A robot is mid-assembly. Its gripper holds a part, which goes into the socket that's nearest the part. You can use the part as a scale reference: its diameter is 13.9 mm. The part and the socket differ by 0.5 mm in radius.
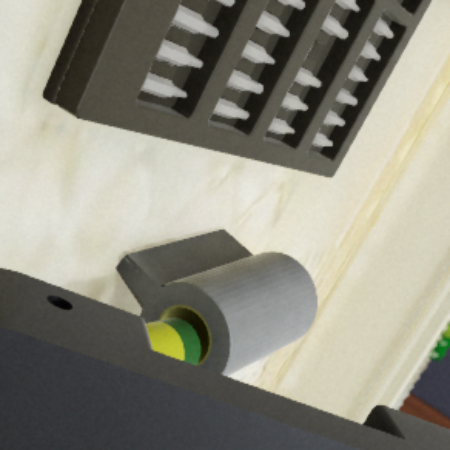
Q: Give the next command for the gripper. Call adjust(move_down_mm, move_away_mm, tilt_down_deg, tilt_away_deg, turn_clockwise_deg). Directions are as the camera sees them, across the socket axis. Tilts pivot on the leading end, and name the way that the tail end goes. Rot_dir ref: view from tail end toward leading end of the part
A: adjust(-1.5, 1.8, 5, 1, 0)
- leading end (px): (176, 346)
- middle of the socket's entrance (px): (183, 337)
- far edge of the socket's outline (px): (160, 346)
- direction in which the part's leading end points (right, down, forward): [0.54, -0.19, 0.82]
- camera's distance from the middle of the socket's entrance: 23.1 cm
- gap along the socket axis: 6 mm
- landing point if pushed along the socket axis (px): (191, 340)
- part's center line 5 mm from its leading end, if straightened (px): (165, 351)
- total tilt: 5°
